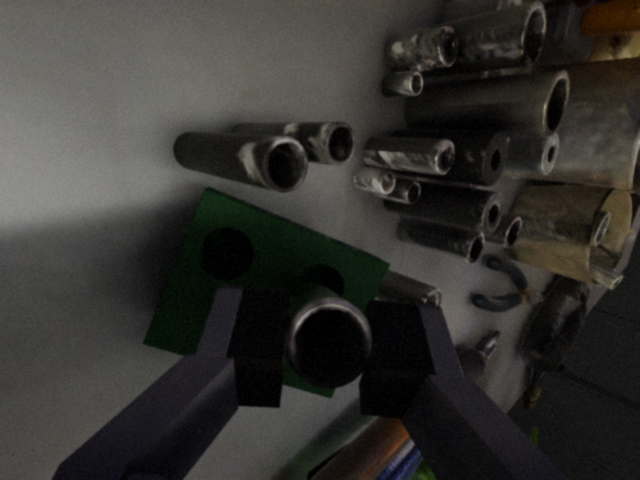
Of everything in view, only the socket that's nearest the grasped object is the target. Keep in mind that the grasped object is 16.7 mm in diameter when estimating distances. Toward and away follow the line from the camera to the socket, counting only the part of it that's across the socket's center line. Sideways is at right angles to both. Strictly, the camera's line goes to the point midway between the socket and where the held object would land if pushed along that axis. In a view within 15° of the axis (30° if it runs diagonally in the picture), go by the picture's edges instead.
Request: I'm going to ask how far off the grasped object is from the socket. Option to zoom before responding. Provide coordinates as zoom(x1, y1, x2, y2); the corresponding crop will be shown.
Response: zoom(160, 220, 420, 480)
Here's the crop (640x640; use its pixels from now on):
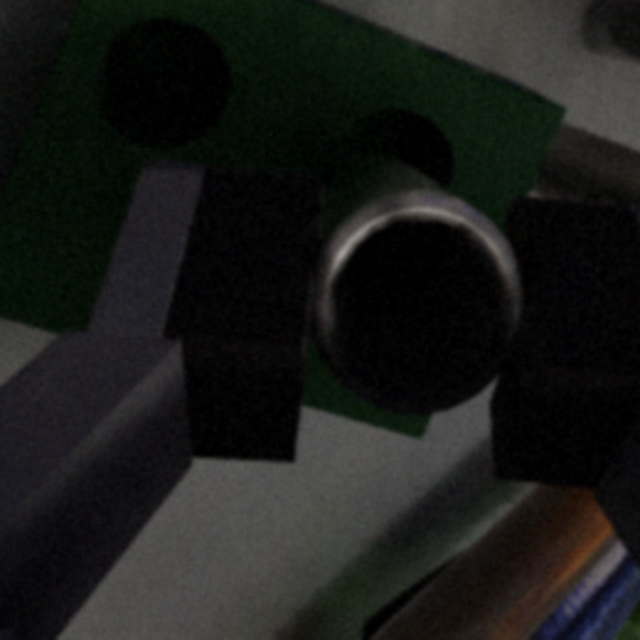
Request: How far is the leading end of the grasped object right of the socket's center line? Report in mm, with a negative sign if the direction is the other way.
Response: -5.5
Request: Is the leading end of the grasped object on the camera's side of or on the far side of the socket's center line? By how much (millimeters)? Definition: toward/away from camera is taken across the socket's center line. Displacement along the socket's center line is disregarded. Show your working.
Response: Leading end at [376, 211], socket at [393, 169]
Gap along the axis ≈ 2.6 mm
Pushed straight in, it lands at [373, 206]
Its miss has a component of 19.9 px away from the camera
Scale that way ≈ 6.21 px/mm
Offset = 19.9 / 6.21 = 3.2 mm
Answer: Far side, 3.2 mm
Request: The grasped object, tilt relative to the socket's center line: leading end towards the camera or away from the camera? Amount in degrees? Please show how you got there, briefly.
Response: If it were straight, the grasped object would be seen about 22° from end-on
It's seen about 7° from end-on
Its tail end leans 22 - 7 = 15° towards the camera, so its leading end points away from the camera
Answer: Away, 15°
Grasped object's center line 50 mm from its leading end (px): [405, 275]
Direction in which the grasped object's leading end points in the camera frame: [-0.07, 0.08, 0.99]
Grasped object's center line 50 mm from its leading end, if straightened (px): [472, 391]
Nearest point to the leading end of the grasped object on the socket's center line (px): [397, 174]
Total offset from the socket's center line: 6.4 mm
